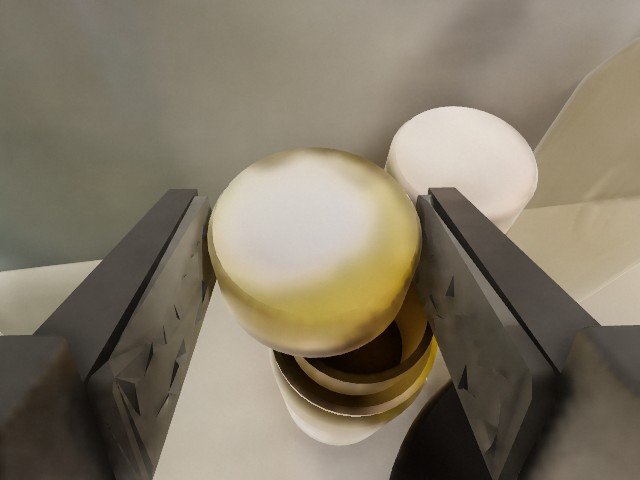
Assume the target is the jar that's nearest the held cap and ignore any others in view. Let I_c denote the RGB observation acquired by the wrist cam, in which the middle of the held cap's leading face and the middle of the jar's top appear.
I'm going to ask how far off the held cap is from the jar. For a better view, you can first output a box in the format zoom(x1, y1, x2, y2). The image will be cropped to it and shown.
zoom(160, 80, 550, 470)
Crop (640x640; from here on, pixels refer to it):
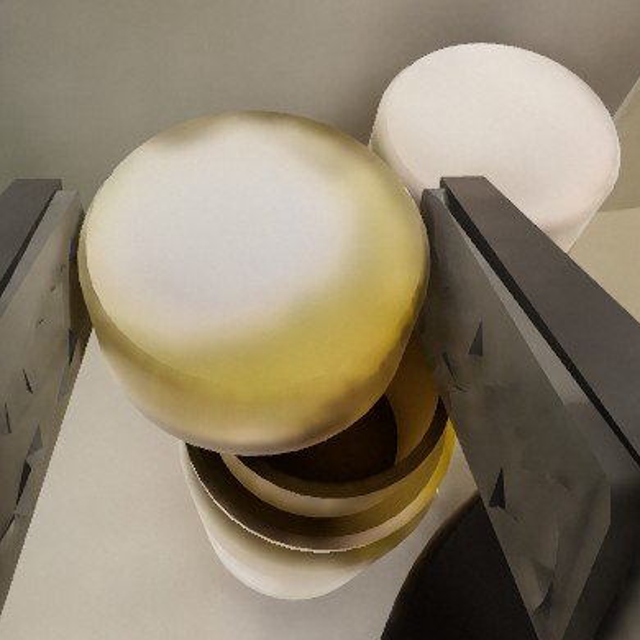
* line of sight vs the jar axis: 21.6°
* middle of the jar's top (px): (327, 368)
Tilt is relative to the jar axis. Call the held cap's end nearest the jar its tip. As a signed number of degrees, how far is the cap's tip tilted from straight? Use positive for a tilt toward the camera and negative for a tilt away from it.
+3.7°
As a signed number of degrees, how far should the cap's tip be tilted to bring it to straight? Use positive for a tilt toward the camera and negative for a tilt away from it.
-3.7°
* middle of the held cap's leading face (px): (252, 310)
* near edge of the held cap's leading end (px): (229, 459)
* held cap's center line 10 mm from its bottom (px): (254, 257)
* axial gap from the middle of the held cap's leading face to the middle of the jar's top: 2.5 mm
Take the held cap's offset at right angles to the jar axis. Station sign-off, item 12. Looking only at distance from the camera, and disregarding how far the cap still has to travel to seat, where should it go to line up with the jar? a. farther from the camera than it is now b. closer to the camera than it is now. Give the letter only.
b
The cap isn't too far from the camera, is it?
Yes, it is.
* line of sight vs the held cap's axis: 29.2°
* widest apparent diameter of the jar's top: 255 px
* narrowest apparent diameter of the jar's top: 236 px
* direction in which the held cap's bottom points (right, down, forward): [-0.03, 0.55, 0.84]
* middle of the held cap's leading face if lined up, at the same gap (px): (329, 359)
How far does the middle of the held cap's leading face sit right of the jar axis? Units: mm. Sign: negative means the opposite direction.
-8.4
